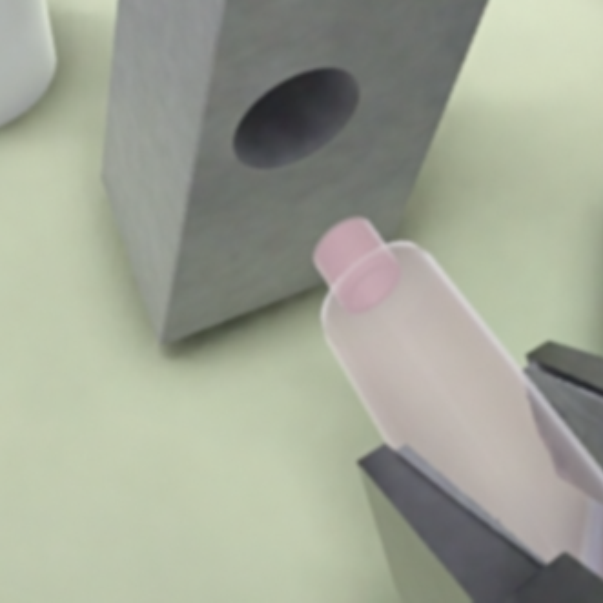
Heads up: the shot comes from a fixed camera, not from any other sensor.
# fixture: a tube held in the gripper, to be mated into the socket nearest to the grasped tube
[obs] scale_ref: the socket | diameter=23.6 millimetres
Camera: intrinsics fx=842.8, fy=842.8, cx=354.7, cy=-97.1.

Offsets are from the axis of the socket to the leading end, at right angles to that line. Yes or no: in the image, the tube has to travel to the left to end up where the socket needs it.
No
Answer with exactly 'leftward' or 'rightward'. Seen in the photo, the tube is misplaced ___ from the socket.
leftward
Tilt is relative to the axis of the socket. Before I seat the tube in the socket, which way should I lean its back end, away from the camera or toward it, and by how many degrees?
Away from the camera, by 7 degrees.
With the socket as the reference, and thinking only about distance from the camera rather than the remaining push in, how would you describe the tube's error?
Further from the camera than the target
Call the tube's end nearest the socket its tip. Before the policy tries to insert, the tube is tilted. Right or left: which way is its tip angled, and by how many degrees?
Left, 5 degrees
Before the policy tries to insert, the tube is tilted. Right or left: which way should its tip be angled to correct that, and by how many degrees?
Right, 5 degrees
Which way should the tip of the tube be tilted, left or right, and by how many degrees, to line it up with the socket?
Right, 5 degrees
